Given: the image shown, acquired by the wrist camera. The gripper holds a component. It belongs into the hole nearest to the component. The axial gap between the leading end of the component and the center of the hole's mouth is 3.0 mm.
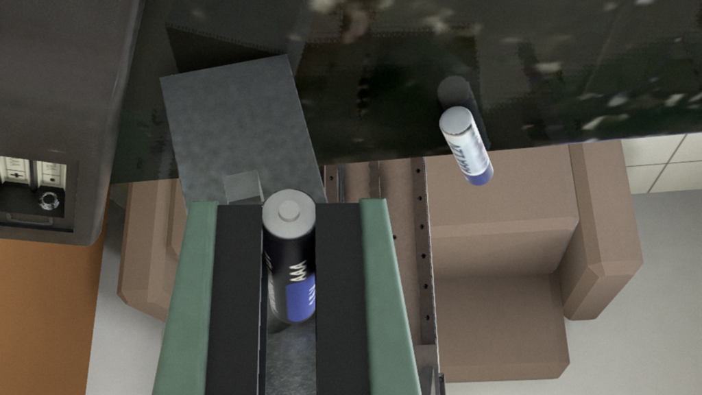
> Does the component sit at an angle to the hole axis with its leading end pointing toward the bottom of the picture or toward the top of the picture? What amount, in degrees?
Down, 8 deg

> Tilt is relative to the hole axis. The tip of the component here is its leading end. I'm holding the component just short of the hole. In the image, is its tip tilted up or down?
Down

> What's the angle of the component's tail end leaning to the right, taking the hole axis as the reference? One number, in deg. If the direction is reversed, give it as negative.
-1

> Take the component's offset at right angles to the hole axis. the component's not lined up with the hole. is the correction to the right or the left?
to the left

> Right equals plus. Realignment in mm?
-5.3 mm

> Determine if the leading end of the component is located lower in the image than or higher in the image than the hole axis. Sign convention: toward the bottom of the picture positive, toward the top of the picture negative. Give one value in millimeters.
-0.2

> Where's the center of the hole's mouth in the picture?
(270, 306)

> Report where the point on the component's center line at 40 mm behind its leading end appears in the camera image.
(289, 221)

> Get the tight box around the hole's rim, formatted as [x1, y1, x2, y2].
[243, 280, 297, 333]

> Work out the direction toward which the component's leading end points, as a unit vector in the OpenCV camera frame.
[-0.06, 0.49, 0.87]

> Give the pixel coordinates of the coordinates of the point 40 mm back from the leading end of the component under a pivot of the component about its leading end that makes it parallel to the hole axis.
(293, 251)

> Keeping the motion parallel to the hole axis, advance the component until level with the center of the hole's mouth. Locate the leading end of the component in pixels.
(293, 306)

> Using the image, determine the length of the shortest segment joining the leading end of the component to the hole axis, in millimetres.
5.3 mm
